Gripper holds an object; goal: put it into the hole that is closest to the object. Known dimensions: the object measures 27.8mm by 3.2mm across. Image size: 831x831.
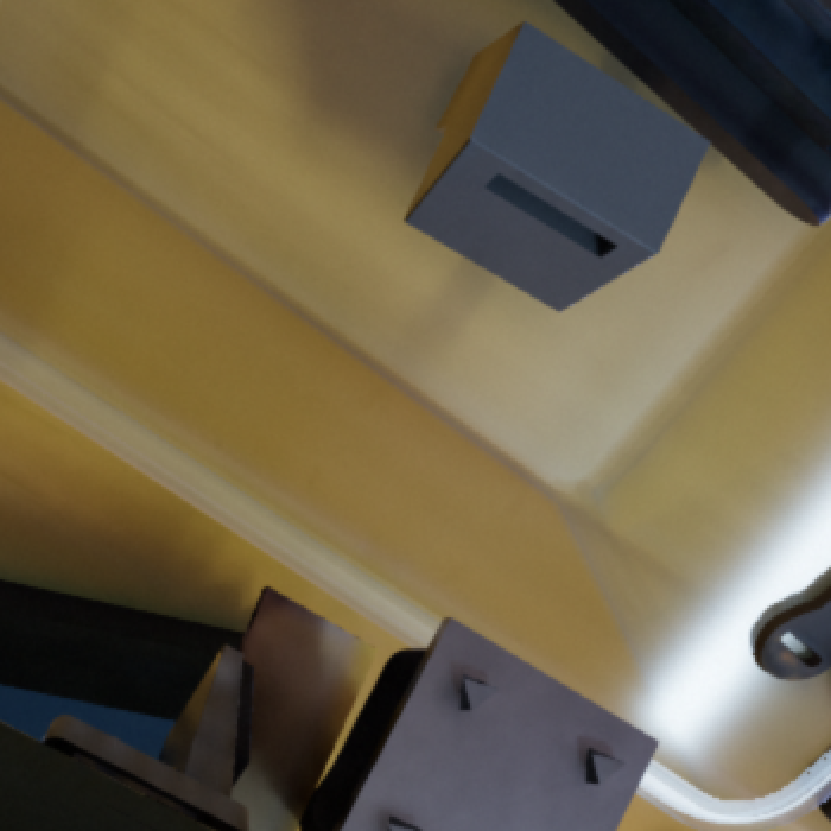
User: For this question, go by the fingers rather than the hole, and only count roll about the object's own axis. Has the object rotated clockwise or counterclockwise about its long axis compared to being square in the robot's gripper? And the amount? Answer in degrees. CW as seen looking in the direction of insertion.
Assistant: clockwise, 2°

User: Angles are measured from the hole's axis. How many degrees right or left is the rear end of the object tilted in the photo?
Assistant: 2° right.

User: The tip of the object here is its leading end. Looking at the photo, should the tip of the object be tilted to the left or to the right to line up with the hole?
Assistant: To the right.

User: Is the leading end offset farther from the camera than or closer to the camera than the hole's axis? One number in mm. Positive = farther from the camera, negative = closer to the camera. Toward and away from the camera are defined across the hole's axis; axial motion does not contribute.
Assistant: -17.3

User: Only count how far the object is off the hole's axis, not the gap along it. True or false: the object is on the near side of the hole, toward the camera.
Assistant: True

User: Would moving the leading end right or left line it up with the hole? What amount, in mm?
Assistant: right, 8.2 mm

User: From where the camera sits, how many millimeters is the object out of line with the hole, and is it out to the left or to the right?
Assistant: 8.2 mm, to the left

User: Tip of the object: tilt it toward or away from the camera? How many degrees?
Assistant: Toward, 11°

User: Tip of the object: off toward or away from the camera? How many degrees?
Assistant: Away, 11°

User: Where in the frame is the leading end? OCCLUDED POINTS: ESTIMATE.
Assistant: (322, 614)

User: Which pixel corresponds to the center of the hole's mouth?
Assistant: (551, 216)

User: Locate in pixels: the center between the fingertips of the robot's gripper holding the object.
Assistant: (277, 738)

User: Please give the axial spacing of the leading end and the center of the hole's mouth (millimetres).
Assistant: 105.7 mm

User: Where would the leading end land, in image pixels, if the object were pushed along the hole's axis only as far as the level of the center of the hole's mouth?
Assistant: (535, 161)

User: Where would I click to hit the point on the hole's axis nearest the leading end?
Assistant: (354, 635)
